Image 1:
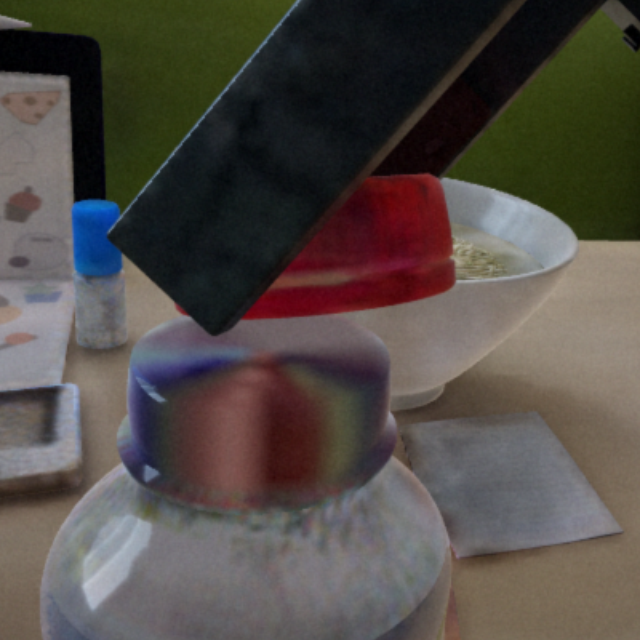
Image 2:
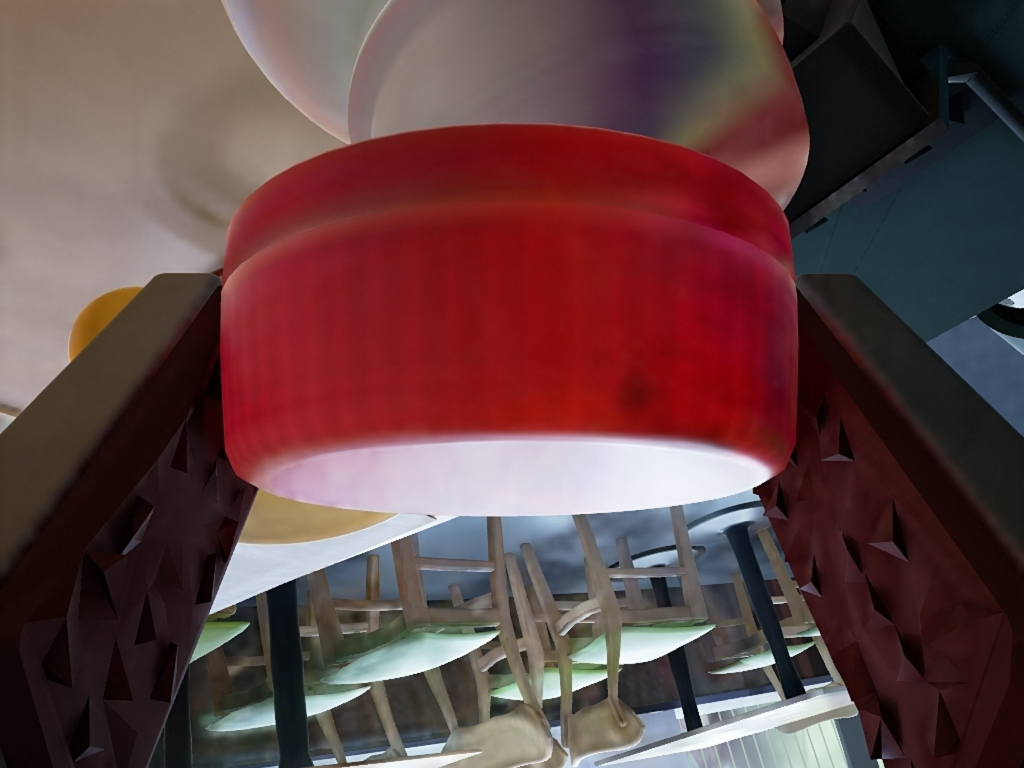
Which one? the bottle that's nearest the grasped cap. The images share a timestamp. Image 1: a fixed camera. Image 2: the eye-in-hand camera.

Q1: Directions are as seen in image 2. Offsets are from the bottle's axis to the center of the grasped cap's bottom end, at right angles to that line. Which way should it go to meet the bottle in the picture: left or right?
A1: Right
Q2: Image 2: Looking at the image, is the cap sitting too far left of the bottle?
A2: Yes
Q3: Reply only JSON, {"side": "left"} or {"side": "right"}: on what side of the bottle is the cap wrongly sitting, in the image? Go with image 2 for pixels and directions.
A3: {"side": "left"}
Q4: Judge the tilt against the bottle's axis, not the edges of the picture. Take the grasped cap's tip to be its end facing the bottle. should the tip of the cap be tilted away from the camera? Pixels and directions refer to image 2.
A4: yes
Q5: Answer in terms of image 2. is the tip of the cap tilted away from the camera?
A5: no
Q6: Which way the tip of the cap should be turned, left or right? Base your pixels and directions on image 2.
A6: It should be turned to the left.
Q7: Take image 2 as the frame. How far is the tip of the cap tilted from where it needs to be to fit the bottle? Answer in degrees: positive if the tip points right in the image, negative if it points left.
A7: +13°
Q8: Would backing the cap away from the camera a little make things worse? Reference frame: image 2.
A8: No
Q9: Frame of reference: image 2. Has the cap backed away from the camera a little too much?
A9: No
